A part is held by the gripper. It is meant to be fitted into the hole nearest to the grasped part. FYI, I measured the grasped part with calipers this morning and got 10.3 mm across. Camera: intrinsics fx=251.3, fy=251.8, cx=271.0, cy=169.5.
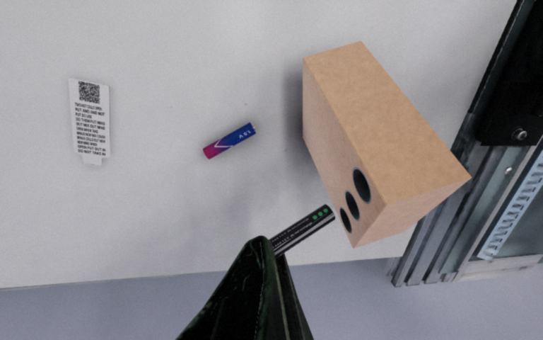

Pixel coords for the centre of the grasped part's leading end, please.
(330, 211)
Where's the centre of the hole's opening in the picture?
(352, 205)
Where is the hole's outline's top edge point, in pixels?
(346, 191)
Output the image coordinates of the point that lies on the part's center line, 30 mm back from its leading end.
(284, 240)
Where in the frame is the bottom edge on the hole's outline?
(357, 219)
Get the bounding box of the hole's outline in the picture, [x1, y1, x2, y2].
[345, 191, 359, 219]
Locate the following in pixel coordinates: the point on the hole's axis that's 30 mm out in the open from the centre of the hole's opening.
(301, 221)
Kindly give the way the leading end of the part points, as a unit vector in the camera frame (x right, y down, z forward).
[0.85, -0.49, 0.18]
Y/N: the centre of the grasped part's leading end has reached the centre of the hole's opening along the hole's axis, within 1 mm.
no
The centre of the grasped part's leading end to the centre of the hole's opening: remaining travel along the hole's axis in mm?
12.8 mm
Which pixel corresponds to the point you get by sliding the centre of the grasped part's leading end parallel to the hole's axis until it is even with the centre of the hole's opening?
(351, 204)
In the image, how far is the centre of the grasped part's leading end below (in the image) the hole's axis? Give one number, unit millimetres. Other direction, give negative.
-0.7
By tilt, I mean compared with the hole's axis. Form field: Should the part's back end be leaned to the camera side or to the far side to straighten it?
The back end should be leaned 5° to the far side.
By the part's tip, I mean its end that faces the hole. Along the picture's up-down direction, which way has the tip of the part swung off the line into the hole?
Upward
